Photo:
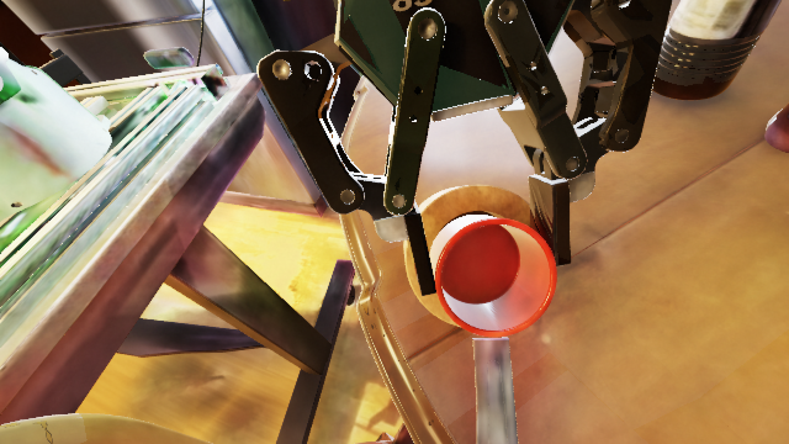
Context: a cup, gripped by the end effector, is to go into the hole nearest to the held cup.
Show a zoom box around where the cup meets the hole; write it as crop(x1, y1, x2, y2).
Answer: crop(390, 140, 580, 330)
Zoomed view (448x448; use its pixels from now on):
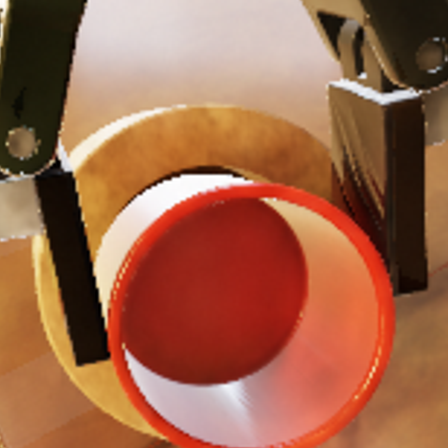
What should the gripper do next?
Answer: Shift the cup 2 mm to the right and 1 mm toward the top of the picture. Then slide it straight in.
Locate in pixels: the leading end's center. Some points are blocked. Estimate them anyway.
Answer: (202,283)
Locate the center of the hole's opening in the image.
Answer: (210,277)
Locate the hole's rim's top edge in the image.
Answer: (212,165)
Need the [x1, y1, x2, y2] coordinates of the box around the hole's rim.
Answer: [98, 166, 322, 386]
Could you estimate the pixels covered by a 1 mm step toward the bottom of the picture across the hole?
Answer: 4.4
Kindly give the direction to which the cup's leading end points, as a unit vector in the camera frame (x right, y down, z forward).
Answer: [0.00, -0.10, 1.00]
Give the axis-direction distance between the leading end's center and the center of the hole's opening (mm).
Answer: 1 mm
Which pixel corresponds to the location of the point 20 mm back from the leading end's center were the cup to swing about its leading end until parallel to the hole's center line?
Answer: (227,304)
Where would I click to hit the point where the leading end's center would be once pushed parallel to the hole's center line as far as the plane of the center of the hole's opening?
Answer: (201,282)
